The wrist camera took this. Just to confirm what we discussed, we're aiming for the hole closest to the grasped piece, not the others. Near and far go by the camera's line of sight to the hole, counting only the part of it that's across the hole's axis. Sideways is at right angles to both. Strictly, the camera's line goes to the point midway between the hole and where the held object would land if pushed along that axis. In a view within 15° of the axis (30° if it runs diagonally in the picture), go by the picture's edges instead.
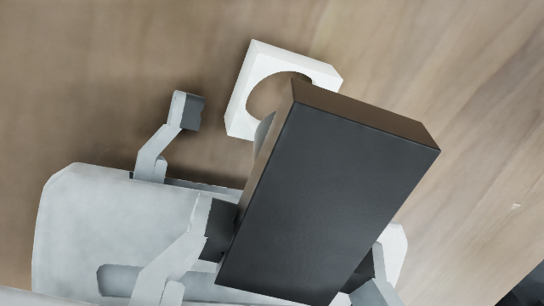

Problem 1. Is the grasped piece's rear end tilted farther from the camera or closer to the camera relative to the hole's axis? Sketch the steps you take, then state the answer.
Leading end at [291, 140]
50 mm back along its center line: [298, 210]
If it were straight, that would be at [321, 213]
The difference has a component of 9.5 px closer to the camera
At about 1.85 px/mm, that's 9.5 / 1.85 = 5.1 mm
Its rear end leans asin(5.1 / 50) = 6° that way, so its leading end points farther from the camera
So: closer
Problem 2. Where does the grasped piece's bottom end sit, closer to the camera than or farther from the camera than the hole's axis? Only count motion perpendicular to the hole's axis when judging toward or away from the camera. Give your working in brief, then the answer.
Leading end at [291, 140], hole at [284, 108]
Gap along the axis ≈ 22.1 mm
Pushed straight in, it lands at [281, 117]
Its miss has a component of 7.4 px farther from the camera
Scale that way ≈ 1.62 px/mm
Offset = 7.4 / 1.62 = 4.6 mm
So: farther
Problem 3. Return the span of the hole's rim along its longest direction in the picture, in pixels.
79
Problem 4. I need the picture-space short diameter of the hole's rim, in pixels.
67
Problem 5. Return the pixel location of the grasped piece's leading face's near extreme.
[278, 108]
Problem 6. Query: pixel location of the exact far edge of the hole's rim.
[296, 137]
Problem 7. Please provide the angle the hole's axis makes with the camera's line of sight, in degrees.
32
